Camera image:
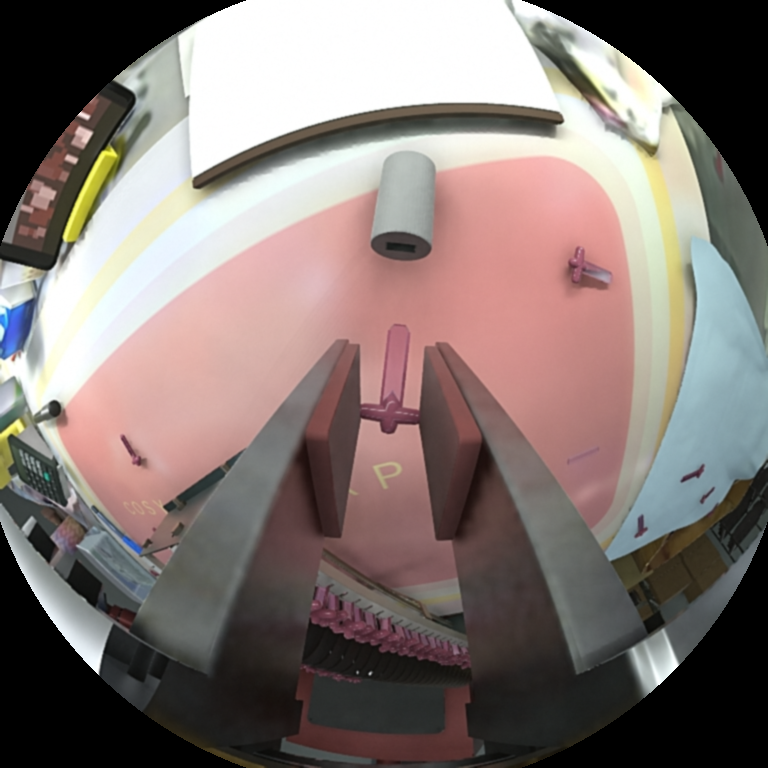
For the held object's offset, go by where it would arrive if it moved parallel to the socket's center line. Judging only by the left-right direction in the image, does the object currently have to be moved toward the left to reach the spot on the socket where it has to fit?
Yes
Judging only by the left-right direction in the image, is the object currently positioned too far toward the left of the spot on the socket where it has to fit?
No
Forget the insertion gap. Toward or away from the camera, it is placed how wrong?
Too much toward the camera
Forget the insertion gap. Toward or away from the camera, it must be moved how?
Away from the camera
